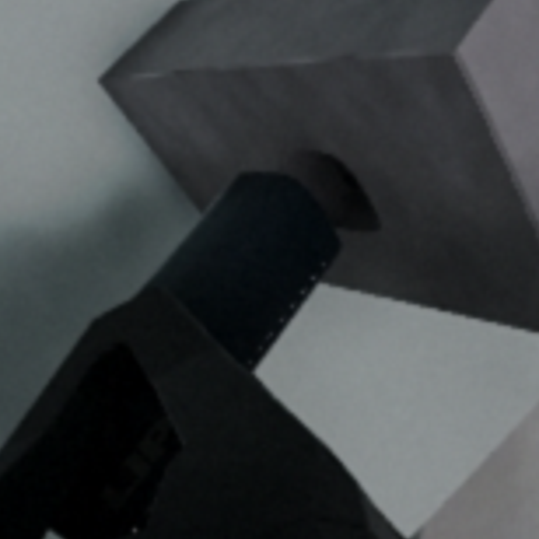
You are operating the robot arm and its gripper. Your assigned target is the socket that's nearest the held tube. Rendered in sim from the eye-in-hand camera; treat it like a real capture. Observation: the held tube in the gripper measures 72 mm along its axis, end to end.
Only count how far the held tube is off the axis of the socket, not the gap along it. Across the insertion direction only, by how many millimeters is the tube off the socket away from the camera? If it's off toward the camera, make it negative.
-4.3 mm
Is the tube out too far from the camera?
No
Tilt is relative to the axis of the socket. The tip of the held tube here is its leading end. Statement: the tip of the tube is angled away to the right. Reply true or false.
false
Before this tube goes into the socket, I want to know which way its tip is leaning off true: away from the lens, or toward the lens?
Away from the lens
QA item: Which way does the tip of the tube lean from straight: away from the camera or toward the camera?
The tip leans 4° away from the camera.
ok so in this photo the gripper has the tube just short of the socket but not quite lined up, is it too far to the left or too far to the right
too far to the left
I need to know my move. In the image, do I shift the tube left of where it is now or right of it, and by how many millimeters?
Right of it, 3.4 mm
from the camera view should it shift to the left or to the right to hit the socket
to the right
